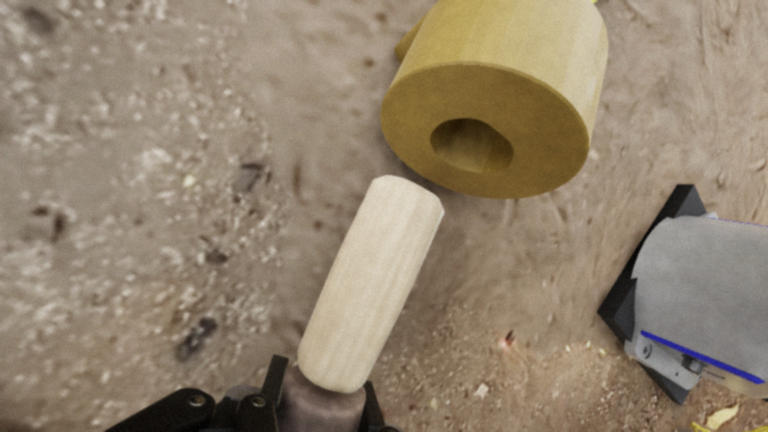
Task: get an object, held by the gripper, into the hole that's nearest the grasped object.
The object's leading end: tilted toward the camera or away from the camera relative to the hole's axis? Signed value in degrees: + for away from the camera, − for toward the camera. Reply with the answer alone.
-14
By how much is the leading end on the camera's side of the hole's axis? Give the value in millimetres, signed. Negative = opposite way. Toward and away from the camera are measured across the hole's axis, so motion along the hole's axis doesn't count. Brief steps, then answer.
Leading end at [409, 187], hole at [469, 148]
Gap along the axis ≈ 28.4 mm
Pushed straight in, it lands at [429, 140]
Its miss has a component of 5.2 px away from the camera
Scale that way ≈ 1.22 px/mm
Offset = 5.2 / 1.22 = 4.3 mm
Answer: -4.3
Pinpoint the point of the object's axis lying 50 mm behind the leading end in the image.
[370, 285]
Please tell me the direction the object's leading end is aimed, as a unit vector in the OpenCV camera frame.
[0.37, -0.93, 0.07]
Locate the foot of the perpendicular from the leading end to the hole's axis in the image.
[451, 198]
